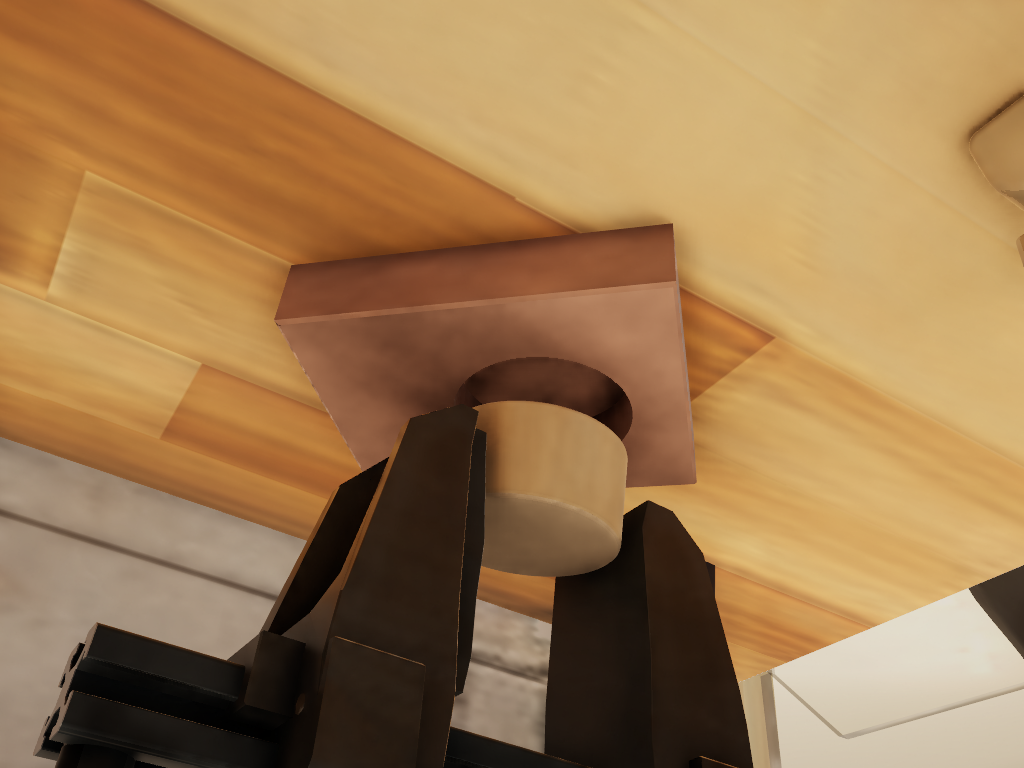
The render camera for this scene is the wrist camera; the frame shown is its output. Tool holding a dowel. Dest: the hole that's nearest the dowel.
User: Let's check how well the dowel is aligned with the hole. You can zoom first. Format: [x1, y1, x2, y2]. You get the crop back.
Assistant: [350, 300, 670, 620]
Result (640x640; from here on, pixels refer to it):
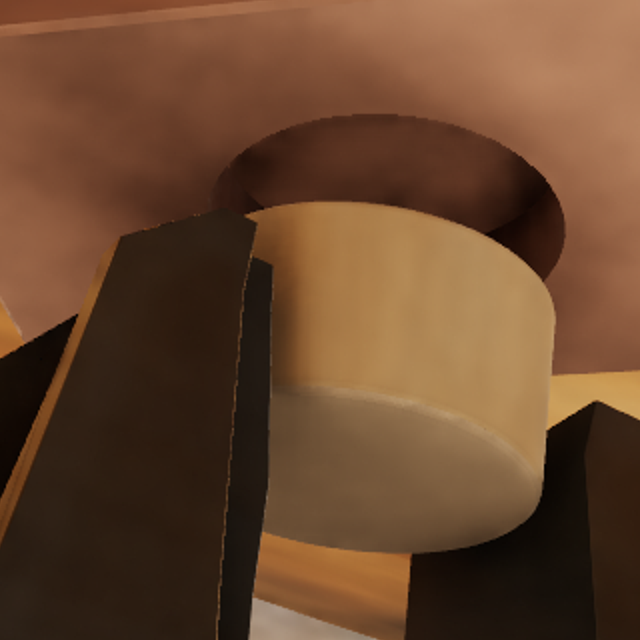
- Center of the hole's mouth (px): (384, 231)
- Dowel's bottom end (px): (370, 297)
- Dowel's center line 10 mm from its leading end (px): (352, 421)
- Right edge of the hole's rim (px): (564, 242)
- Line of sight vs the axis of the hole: 53 degrees
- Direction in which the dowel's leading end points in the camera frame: [0.13, -0.83, 0.54]
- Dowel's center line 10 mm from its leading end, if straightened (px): (362, 414)
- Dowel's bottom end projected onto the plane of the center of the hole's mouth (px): (376, 207)

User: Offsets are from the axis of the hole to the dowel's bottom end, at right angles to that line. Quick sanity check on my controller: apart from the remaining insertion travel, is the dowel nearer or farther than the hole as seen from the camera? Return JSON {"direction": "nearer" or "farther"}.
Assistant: {"direction": "nearer"}

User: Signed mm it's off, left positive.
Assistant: 0.8 mm

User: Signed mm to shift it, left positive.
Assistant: -0.8 mm

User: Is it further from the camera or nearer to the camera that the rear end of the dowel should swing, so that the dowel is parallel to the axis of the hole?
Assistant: Nearer

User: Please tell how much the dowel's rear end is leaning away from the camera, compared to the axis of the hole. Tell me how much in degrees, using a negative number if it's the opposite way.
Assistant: 6
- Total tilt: 7 degrees
